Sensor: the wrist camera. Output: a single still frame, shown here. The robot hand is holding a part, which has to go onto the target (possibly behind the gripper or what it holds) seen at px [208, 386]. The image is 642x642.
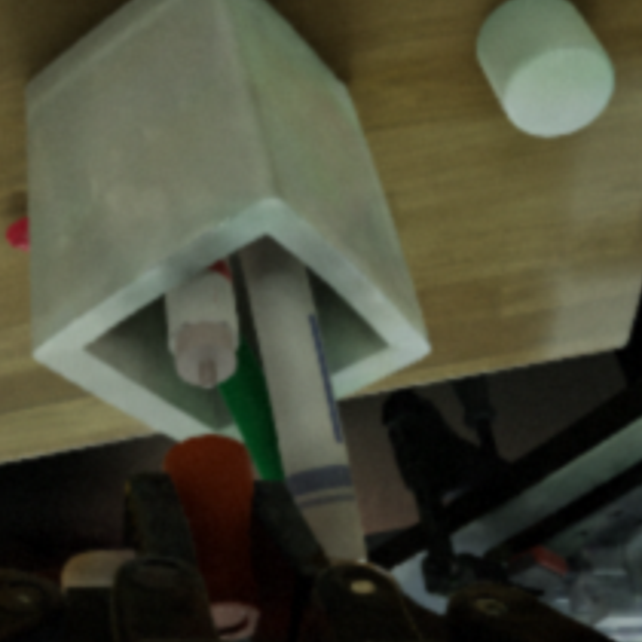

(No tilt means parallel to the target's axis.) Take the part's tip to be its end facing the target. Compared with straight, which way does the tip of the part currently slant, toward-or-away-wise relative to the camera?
Away from the camera
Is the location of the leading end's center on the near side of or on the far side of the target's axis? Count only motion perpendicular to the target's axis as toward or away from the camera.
Near side
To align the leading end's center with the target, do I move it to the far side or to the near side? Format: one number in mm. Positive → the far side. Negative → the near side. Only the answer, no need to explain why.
4
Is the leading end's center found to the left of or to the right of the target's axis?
Left
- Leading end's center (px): [206, 461]
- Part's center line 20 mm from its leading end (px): [216, 555]
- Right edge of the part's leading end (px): [250, 456]
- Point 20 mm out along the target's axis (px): [220, 475]
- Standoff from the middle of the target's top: 19 mm
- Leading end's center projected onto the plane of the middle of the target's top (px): [196, 376]
